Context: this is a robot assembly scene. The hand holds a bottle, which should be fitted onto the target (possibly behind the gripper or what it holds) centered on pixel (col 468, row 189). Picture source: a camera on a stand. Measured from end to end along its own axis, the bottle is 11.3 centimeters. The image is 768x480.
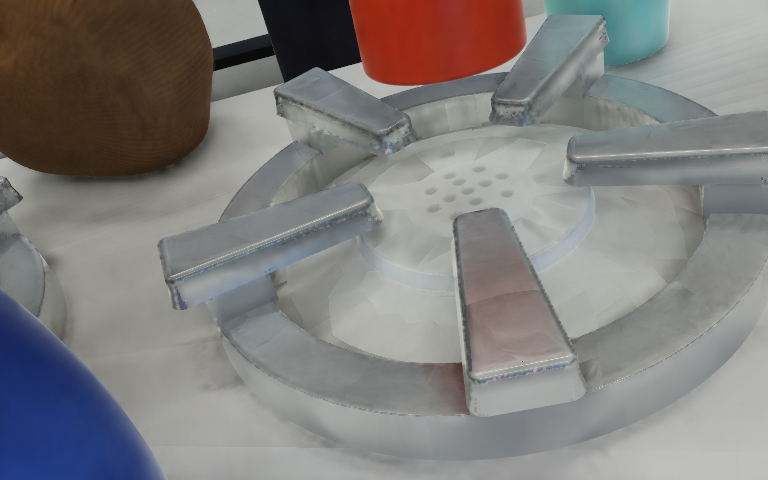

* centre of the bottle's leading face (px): (444, 57)
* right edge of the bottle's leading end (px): (527, 41)
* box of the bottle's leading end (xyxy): [364, 30, 527, 88]
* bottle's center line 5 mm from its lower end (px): (441, 34)
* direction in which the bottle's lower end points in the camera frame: [0.20, 0.85, 0.49]
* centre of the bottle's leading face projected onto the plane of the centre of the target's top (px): (465, 178)
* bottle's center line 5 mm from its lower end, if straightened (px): (441, 35)
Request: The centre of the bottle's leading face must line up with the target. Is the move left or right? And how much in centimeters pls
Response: 0.0 cm
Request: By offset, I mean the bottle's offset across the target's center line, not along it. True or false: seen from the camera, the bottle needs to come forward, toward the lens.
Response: True
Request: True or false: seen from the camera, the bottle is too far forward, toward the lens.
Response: False
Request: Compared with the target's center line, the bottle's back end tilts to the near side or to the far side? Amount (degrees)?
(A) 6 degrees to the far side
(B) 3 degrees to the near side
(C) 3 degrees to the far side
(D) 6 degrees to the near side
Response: A
